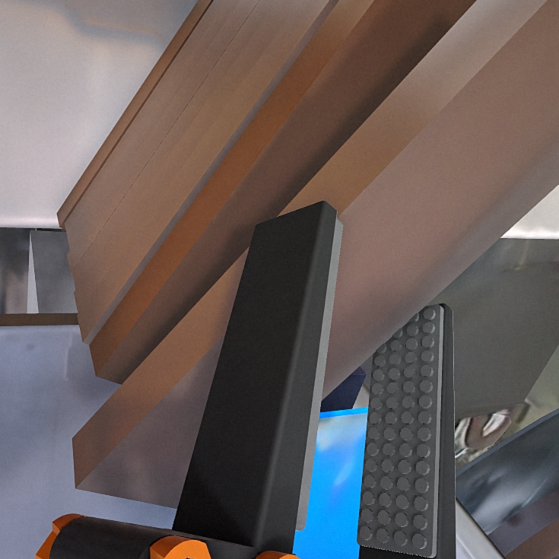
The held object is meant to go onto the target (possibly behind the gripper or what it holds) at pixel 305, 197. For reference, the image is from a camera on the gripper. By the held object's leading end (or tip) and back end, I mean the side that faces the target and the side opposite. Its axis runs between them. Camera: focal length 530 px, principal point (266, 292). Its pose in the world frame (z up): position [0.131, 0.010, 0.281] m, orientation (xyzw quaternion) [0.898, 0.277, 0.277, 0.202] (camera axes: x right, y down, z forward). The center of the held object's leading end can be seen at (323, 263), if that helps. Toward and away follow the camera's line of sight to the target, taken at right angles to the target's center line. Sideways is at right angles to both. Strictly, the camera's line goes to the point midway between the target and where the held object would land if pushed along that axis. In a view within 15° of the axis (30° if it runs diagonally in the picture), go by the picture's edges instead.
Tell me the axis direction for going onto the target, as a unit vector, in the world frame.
[0.00, 0.00, -1.00]
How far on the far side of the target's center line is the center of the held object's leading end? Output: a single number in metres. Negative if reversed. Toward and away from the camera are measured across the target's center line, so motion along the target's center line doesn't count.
-0.0015
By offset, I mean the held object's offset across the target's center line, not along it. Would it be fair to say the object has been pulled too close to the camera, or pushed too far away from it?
pulled
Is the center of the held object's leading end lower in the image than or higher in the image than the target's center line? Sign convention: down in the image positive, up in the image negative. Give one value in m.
0.0108
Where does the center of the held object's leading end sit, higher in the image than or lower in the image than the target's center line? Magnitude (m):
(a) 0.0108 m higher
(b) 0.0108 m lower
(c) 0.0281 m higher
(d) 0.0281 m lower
b
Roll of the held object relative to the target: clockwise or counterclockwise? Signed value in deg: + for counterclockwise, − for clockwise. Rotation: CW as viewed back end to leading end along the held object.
-2
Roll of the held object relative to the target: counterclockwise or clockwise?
clockwise
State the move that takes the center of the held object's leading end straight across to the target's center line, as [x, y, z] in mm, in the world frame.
[2.6, 10.6, 0.0]
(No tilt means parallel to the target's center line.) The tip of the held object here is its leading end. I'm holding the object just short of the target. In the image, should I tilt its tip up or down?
Down
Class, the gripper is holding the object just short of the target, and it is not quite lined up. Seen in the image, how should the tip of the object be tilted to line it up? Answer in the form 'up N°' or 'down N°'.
down 6°
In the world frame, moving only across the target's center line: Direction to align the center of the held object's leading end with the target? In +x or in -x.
+x
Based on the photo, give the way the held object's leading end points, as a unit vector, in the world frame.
[0.00, 0.11, -0.99]
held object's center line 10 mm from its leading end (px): (337, 284)
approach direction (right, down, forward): [-0.38, -0.52, 0.77]
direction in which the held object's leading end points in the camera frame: [-0.32, -0.60, 0.74]
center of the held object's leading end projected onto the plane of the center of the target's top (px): (280, 220)
